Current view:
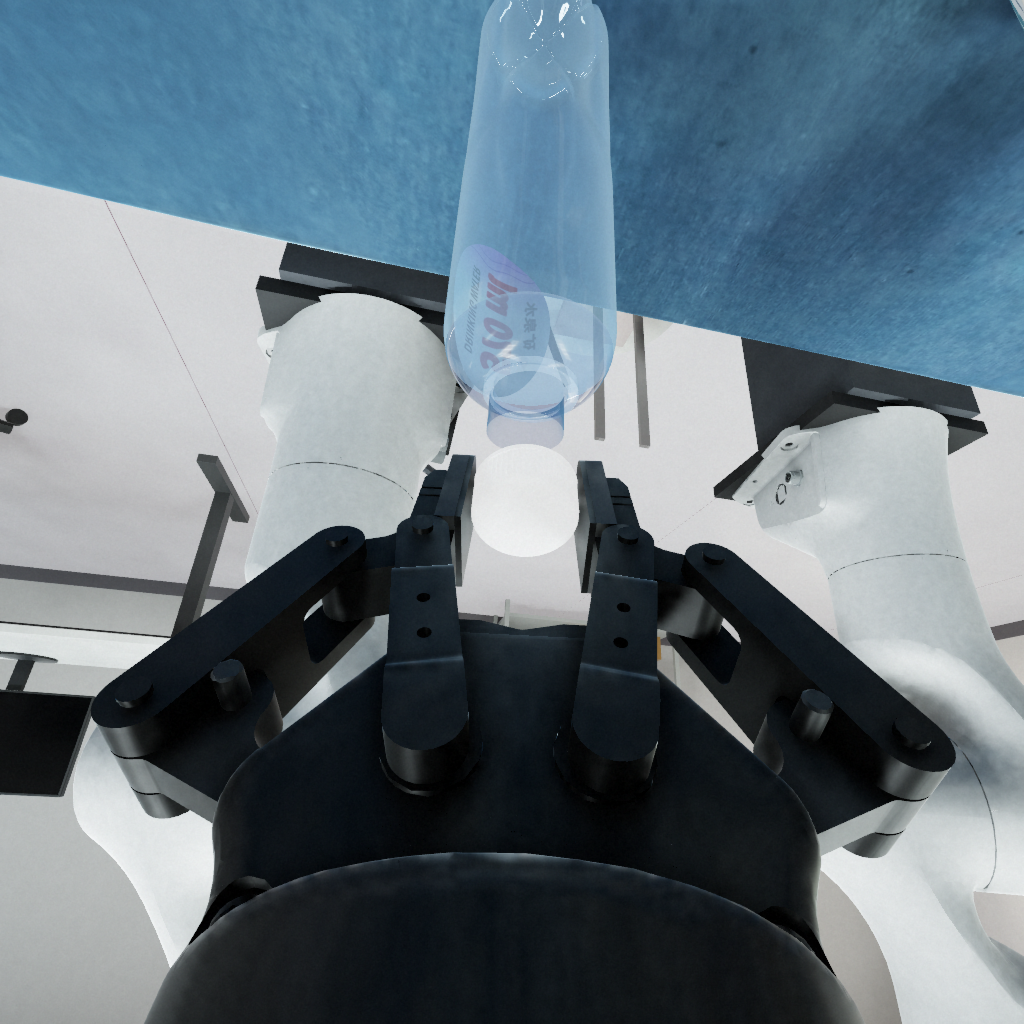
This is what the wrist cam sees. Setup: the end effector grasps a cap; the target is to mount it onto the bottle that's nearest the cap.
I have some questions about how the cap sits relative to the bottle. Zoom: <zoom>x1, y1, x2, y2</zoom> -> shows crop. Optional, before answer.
<zoom>420, 330, 660, 570</zoom>
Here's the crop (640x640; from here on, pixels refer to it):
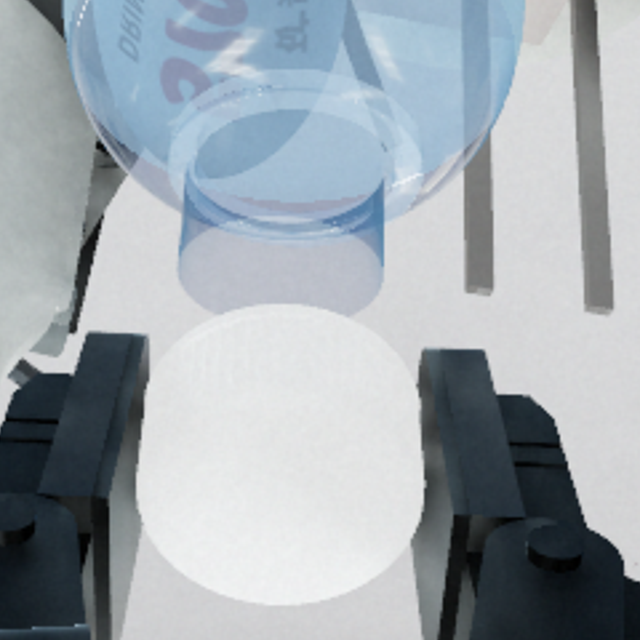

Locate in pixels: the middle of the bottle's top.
(295, 176)

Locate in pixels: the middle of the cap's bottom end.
(281, 421)

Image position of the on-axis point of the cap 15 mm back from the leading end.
(279, 505)

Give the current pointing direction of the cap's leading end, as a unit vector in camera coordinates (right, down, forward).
[0.03, -0.63, 0.78]

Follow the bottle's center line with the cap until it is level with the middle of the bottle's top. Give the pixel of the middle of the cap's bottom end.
(293, 178)

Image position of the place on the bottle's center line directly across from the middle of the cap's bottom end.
(283, 420)

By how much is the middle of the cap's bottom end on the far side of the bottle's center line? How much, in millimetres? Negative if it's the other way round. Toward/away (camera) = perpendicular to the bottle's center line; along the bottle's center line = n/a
0.5

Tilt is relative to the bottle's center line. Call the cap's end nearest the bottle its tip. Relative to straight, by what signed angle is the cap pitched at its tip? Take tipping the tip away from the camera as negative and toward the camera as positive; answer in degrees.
-26°

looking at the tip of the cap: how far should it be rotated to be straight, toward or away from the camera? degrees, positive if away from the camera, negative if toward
-26°
